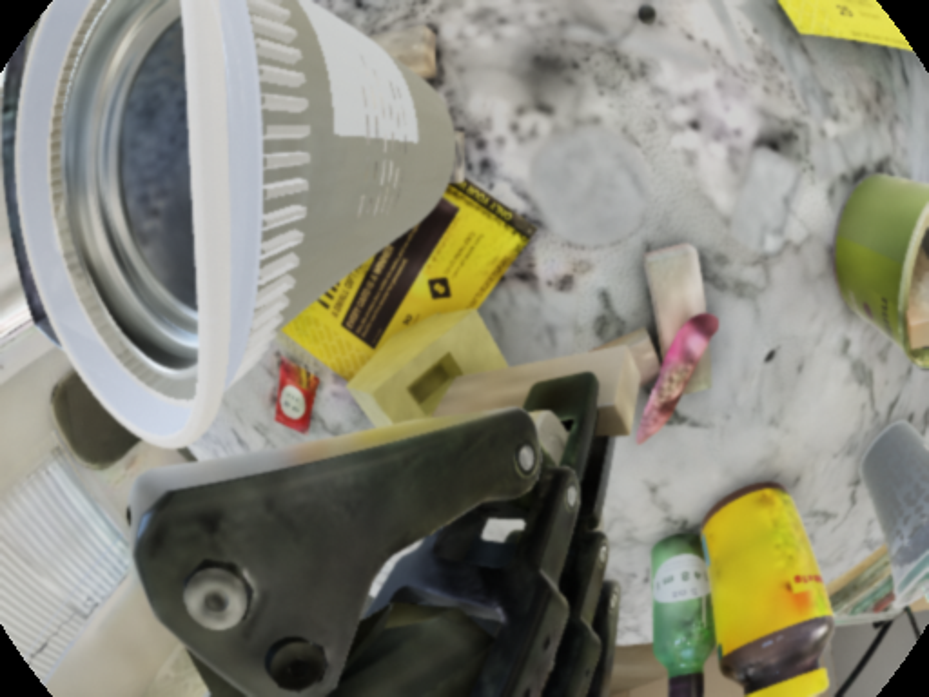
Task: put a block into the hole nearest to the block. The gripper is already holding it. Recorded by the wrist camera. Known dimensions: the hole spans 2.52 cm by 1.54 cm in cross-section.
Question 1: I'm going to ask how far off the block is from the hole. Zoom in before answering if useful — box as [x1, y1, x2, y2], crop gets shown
[350, 310, 650, 610]
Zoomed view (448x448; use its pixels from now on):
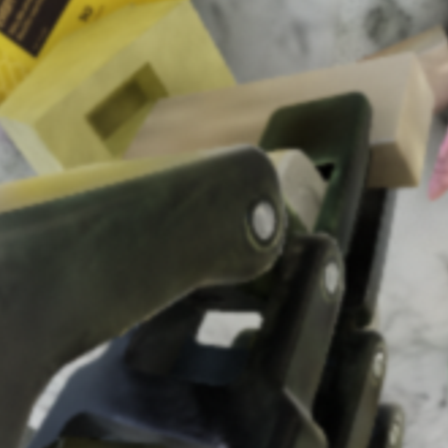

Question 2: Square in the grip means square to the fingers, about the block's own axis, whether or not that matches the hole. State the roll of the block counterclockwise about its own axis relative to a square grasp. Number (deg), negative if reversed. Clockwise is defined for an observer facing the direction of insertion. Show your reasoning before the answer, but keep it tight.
Across its leading end, its midline runs from (133, 181) to (171, 115)
Square in the fingers, that would run from (129, 177) to (174, 119)
So it's rolled about 7° counterclockwise
So: +7

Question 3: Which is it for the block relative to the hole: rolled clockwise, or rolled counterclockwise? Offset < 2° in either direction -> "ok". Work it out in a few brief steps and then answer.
Across its leading end, its midline runs from (133, 181) to (171, 115)
Matched to the hole, that would run from (129, 177) to (174, 120)
So it's rolled about 8° counterclockwise
So: counterclockwise

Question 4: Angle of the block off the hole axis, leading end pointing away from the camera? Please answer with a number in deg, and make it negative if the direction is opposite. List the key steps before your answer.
Leading end at (153, 147)
50 mm back along its center line: (309, 130)
If it were straight, that would be at (281, 175)
The difference has a component of 27.3 px farther from the camera
At about 3.16 px/mm, that's 27.3 / 3.16 = 8.6 mm
Its back end leans asin(8.6 / 50) = 10° that way, so its leading end points closer to the camera
So: -10

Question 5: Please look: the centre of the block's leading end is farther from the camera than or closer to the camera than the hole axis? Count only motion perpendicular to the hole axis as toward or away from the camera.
farther

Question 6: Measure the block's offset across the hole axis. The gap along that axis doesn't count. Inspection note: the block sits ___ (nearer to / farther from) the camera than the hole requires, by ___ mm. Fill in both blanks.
Farther from, 6.2 mm

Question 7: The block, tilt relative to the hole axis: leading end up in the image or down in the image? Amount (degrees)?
12° down

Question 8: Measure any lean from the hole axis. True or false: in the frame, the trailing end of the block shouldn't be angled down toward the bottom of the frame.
False
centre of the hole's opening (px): (131, 109)
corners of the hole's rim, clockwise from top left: (83, 115), (148, 61), (174, 103), (113, 159)
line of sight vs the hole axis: 30°
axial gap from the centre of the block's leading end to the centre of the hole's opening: 5.1 mm
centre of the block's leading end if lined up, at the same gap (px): (140, 110)
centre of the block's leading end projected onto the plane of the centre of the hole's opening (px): (143, 145)
